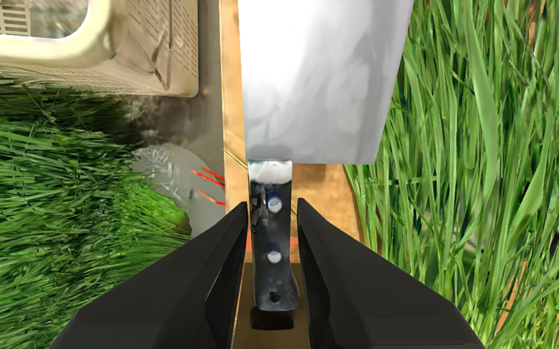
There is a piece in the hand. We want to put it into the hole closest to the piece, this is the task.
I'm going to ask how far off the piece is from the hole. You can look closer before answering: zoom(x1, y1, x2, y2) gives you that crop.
zoom(190, 159, 380, 349)
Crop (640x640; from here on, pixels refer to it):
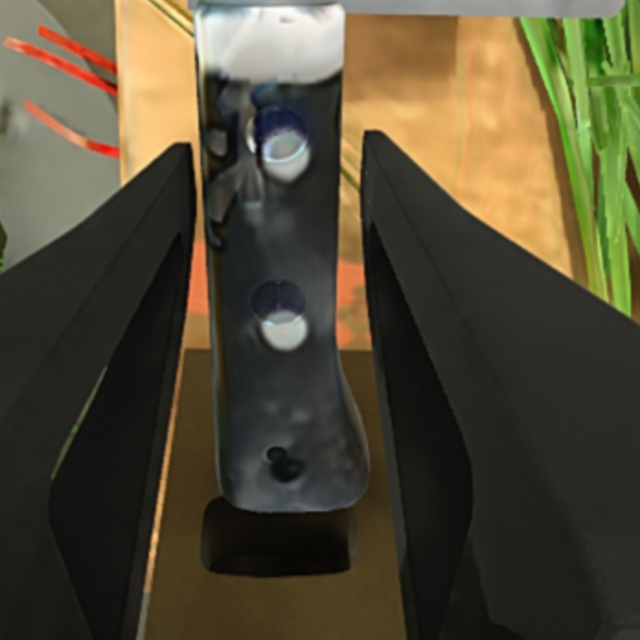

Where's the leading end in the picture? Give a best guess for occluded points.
(282, 494)

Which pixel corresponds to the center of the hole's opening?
(279, 534)

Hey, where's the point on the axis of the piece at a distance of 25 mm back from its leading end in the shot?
(294, 399)

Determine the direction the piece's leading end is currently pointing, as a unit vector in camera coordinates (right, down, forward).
[-0.10, 0.94, 0.33]

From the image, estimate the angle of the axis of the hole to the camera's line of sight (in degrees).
22

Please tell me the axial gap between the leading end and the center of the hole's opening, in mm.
12.3

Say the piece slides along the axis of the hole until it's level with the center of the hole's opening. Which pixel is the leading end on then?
(280, 523)

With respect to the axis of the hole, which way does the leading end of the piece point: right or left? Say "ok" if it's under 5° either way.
ok

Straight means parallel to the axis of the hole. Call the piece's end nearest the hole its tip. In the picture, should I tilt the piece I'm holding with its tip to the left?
No

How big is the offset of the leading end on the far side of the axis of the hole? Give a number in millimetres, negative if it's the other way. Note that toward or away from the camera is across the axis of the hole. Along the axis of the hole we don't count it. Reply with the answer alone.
+2.0

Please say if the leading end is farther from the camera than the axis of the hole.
Yes

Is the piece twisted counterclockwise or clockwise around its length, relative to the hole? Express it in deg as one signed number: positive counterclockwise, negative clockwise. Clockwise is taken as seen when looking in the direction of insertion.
-1

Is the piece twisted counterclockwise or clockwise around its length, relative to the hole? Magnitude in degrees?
1° clockwise

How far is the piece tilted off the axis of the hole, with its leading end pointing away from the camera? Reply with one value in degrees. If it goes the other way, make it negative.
-12
